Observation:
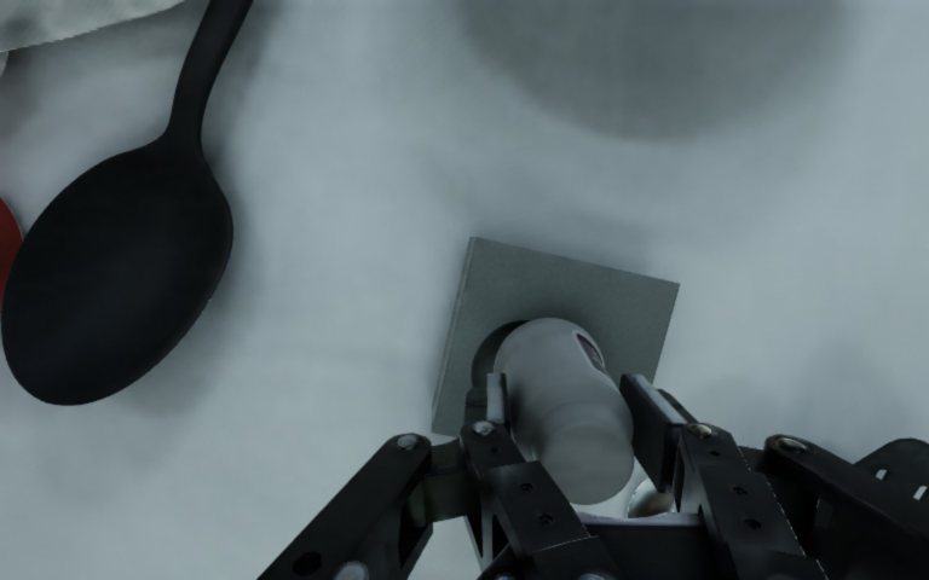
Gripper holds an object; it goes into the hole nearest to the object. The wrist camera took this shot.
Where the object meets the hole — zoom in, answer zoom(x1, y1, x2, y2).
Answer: zoom(440, 250, 680, 490)
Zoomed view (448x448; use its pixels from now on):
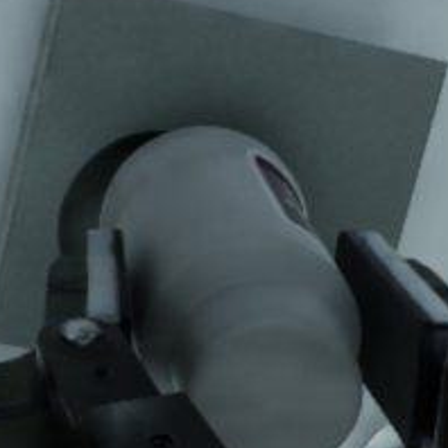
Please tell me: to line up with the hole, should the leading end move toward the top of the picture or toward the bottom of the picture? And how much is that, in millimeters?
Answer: Down, 3.4 mm
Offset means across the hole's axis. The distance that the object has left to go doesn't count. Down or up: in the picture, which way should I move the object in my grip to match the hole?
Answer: down
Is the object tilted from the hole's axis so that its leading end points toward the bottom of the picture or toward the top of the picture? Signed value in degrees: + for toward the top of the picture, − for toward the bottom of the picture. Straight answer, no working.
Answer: 5
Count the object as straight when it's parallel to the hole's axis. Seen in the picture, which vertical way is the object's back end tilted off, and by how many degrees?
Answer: Down, 5°
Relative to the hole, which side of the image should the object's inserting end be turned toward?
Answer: Left
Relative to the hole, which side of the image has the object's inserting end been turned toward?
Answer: Right
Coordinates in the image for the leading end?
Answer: (199, 220)
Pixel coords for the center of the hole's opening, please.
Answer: (157, 229)
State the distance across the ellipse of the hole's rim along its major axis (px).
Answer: 201 px
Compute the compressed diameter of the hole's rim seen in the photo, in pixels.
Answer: 190 px
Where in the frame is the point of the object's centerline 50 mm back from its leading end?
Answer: (241, 329)
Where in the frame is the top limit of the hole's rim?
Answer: (158, 130)
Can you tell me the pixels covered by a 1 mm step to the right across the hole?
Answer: 4.2
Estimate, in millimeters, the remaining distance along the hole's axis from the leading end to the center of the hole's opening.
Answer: 5.3 mm
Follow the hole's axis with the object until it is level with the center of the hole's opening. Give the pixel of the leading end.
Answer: (193, 214)
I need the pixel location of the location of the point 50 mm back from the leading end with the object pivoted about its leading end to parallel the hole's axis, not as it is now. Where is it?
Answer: (272, 305)
